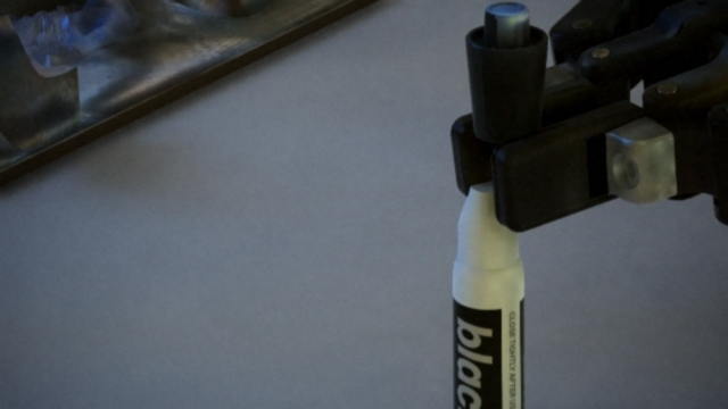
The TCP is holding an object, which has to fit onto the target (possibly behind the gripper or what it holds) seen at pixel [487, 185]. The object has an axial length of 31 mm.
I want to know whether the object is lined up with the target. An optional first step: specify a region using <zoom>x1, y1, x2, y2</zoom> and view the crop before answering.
<zoom>420, 10, 650, 240</zoom>
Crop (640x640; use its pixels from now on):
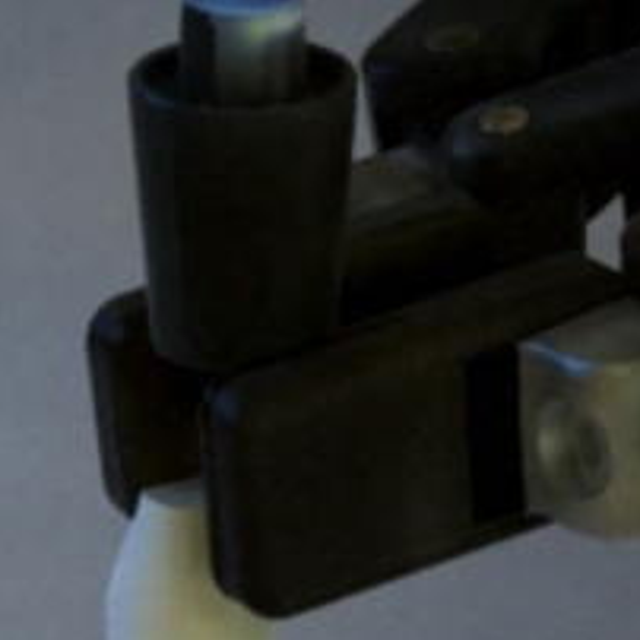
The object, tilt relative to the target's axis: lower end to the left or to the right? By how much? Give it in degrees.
0 deg
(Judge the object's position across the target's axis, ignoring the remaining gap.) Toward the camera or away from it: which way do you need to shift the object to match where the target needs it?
Away
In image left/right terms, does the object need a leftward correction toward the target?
Yes
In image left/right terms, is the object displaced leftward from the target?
No
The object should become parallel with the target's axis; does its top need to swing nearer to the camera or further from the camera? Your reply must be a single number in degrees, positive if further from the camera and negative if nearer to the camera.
0
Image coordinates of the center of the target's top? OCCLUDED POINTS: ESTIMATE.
(190, 489)
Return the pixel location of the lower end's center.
(243, 340)
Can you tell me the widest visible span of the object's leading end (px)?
186
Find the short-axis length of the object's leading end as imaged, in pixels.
69
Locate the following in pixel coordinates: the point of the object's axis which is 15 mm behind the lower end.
(242, 172)
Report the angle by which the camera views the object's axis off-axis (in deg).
68
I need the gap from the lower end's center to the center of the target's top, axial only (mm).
15.0
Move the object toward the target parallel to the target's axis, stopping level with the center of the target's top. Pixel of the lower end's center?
(243, 505)
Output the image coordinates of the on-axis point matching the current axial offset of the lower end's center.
(189, 325)
